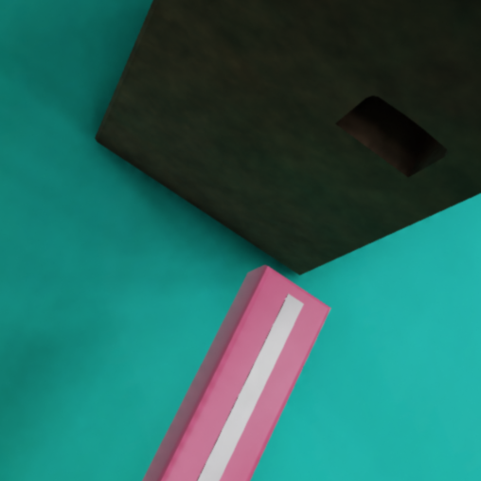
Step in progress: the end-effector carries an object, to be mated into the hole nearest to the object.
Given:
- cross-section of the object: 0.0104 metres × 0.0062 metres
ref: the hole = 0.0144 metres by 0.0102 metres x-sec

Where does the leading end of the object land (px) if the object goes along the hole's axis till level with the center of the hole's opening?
[379, 108]
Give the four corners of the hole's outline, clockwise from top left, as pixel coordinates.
[335, 123], [374, 91], [453, 152], [408, 177]
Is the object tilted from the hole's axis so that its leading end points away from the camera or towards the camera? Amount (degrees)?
0 degrees
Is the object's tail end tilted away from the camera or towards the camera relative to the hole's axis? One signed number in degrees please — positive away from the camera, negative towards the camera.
0
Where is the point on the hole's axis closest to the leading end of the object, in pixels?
[308, 312]
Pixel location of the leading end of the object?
[290, 289]
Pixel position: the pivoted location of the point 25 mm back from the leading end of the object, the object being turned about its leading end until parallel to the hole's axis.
[203, 466]
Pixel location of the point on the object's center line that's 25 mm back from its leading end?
[204, 466]
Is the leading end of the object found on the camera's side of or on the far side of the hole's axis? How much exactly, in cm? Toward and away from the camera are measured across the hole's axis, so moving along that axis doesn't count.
camera's side, 0.46 cm
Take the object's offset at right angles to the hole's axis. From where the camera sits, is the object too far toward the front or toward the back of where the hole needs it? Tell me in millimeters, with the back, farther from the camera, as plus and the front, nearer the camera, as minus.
-4.6 mm
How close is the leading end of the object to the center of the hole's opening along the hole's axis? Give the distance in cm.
3.01 cm
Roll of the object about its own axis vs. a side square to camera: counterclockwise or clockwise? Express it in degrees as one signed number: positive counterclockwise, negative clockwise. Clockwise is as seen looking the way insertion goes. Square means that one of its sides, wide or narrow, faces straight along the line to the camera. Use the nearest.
-21
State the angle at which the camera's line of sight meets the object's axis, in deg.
68 degrees
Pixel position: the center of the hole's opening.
[392, 137]
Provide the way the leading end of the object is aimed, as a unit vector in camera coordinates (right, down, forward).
[0.44, -0.87, 0.24]
